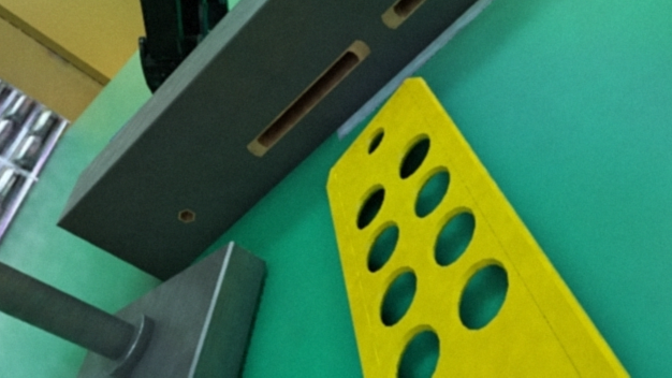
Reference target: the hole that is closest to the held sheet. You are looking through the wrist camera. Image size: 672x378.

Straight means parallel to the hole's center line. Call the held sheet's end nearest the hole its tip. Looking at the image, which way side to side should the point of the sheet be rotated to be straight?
Right

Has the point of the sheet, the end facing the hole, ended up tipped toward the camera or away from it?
Away from it

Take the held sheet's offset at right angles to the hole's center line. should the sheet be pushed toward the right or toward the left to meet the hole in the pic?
toward the left

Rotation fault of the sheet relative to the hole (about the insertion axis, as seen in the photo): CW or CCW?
CCW

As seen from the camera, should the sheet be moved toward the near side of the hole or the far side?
far
